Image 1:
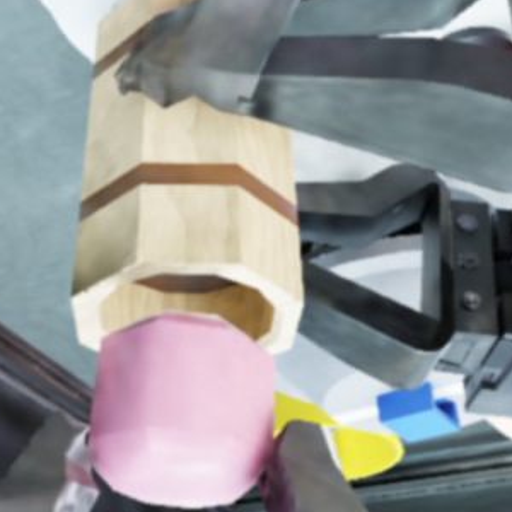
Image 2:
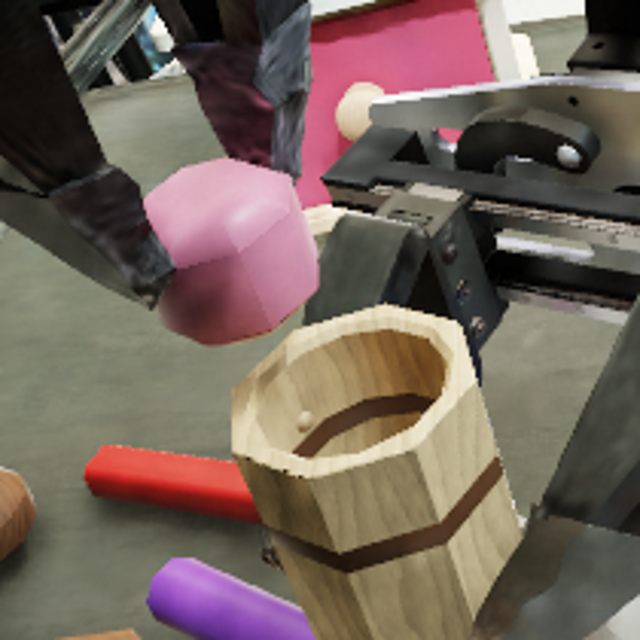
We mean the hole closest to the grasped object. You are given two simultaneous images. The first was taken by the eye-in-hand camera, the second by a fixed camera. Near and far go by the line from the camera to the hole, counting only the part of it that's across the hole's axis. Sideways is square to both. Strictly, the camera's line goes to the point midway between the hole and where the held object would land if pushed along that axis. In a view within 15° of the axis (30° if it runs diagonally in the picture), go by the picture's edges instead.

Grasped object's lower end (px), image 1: (186, 337)
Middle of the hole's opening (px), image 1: (184, 324)
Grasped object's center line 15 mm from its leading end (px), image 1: (179, 425)
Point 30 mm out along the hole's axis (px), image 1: (183, 479)
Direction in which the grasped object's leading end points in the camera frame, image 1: [0.10, -0.86, 0.50]
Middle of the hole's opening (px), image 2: (350, 385)
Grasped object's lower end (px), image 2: (250, 307)
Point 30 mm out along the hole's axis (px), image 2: (297, 241)
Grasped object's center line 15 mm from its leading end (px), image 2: (221, 240)
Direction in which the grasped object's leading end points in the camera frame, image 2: [0.21, 0.78, 0.59]
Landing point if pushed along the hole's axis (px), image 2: (273, 363)
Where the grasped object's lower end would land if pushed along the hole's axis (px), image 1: (186, 271)
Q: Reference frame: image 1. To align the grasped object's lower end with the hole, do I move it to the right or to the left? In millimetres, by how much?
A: Left, 0.3 mm
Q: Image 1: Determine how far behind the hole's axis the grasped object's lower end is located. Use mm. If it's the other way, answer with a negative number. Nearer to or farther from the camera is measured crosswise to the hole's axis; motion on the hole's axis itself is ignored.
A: -18.4
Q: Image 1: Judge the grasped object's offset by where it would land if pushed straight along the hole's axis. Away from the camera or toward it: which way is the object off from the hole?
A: toward
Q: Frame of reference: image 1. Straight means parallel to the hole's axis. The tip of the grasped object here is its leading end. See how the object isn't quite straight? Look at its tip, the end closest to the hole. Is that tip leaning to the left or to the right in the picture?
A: Right
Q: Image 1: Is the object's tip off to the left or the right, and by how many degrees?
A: The right, 3°
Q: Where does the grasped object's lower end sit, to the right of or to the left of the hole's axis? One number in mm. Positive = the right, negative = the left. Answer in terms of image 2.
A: -11.0
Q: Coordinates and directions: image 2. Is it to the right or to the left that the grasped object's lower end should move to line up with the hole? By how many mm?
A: Right, 11.0 mm
